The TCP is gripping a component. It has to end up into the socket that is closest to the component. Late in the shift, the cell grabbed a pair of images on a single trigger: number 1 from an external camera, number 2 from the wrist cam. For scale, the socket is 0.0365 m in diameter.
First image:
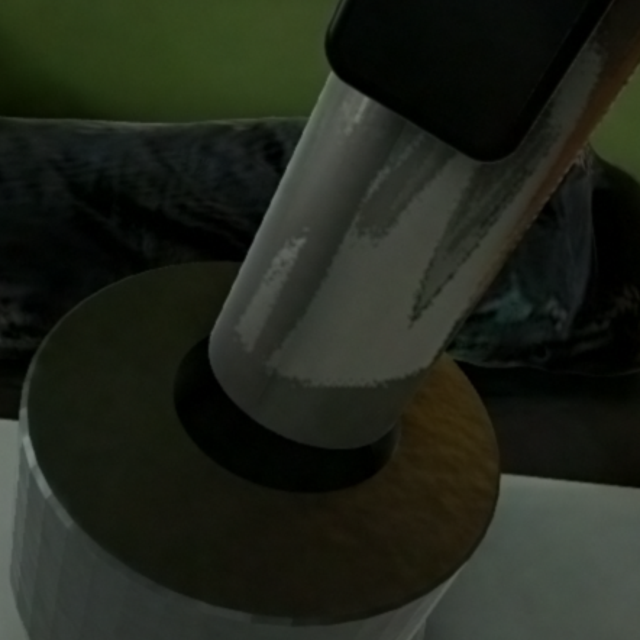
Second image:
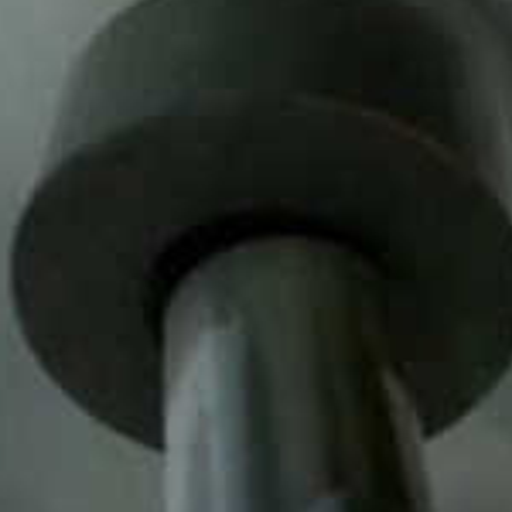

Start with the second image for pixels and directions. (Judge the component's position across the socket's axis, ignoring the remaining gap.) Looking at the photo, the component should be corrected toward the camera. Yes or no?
No
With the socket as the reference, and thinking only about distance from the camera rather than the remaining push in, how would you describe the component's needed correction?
Further from the camera
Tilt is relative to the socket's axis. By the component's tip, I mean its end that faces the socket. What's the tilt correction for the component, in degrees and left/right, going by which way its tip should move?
7° right
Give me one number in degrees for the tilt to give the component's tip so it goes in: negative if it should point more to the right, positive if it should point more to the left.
-7°
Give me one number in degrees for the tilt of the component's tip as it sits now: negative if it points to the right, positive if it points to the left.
+7°
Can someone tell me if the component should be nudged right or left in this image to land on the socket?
It should be nudged left.
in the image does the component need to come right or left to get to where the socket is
left
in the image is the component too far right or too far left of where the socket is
too far right
